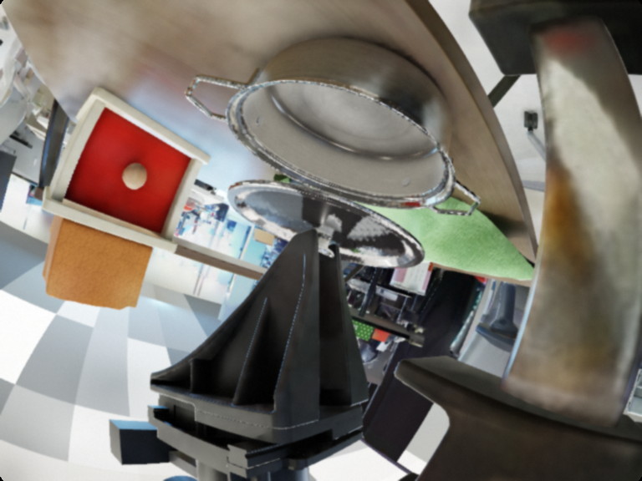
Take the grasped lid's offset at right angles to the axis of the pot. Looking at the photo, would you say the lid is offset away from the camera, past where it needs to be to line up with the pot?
Yes
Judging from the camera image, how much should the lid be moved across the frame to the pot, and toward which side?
5.4 mm toward the left
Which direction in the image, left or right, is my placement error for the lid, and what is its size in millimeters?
Right, 5.4 mm
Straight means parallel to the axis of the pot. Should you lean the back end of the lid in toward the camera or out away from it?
away
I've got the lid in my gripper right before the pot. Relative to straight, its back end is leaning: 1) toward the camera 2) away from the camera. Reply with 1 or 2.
1
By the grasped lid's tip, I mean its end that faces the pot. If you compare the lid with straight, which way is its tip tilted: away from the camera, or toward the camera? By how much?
Away from the camera, 6.4 degrees
